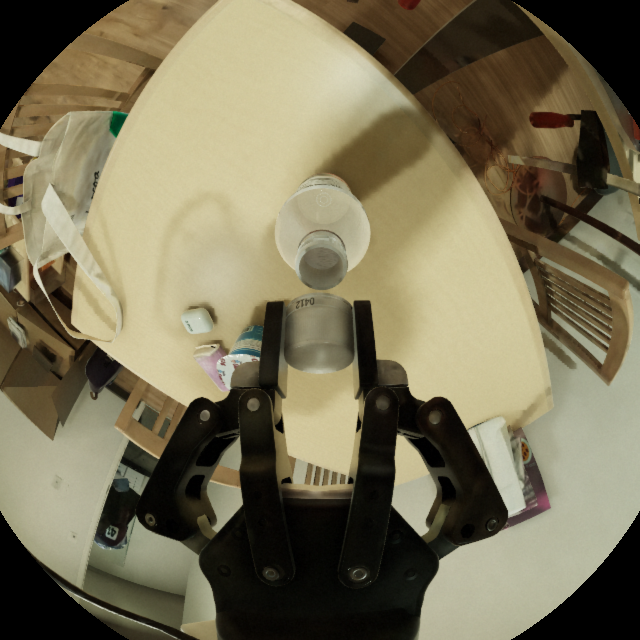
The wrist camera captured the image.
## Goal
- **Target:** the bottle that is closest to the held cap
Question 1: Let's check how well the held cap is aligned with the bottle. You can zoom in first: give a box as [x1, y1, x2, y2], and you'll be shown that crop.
[220, 200, 390, 370]
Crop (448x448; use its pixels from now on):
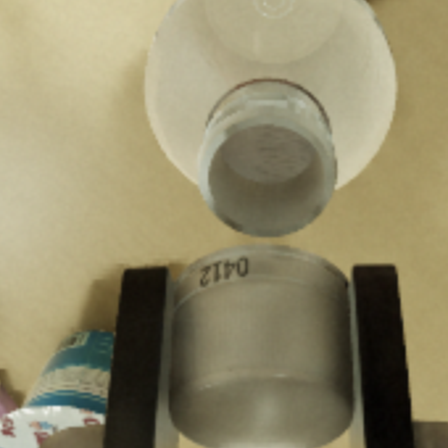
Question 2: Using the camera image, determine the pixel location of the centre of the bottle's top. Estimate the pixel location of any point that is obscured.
(266, 179)
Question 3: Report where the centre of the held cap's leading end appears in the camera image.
(262, 303)
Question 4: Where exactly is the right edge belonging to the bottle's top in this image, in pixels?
(334, 182)
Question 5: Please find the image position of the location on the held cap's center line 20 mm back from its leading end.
(261, 404)
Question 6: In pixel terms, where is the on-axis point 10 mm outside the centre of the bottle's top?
(265, 203)
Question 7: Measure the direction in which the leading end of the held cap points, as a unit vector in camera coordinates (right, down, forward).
[0.00, -0.82, 0.57]
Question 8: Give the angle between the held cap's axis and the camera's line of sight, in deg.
54 degrees
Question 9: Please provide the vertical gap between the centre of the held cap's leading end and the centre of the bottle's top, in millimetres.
17.5 mm
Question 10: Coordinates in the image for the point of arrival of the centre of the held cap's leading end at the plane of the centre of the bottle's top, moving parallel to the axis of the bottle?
(264, 251)
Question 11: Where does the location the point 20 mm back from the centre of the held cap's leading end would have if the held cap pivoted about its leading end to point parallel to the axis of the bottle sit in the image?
(259, 379)
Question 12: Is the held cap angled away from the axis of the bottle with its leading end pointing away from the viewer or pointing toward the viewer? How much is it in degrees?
toward, 18 degrees
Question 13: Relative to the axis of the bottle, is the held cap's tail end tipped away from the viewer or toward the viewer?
away
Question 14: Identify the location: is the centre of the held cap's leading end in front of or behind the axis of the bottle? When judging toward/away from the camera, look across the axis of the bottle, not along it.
behind
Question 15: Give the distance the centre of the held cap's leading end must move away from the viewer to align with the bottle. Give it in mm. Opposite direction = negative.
-15.6
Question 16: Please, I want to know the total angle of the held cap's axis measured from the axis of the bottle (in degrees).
18 degrees
